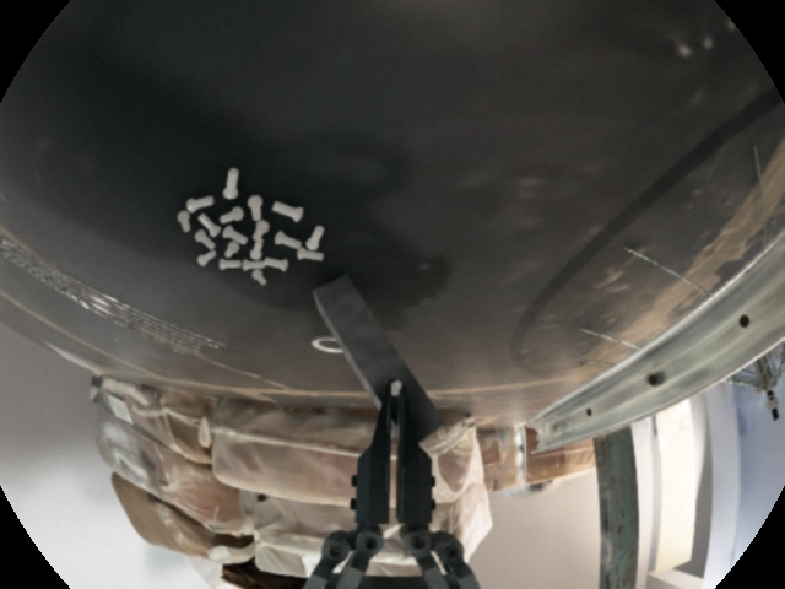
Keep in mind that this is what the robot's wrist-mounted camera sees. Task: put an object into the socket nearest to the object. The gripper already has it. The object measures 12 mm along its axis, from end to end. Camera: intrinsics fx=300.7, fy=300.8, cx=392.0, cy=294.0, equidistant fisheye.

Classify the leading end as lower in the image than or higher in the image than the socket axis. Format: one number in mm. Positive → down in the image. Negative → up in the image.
2.7

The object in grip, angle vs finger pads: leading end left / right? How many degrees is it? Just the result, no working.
2° left

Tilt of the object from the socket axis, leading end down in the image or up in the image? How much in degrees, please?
1° up

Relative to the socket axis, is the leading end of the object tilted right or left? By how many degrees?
1° right

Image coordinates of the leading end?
(394, 389)

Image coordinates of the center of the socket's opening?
(392, 385)

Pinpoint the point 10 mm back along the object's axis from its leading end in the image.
(396, 385)

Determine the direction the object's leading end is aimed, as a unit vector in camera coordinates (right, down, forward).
[-0.09, 0.46, 0.88]

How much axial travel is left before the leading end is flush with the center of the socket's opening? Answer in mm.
Hard to tell when looking along the axis: roughly 0 to 12 mm. A look from the side would settle it.

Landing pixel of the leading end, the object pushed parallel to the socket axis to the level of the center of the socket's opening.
(393, 391)
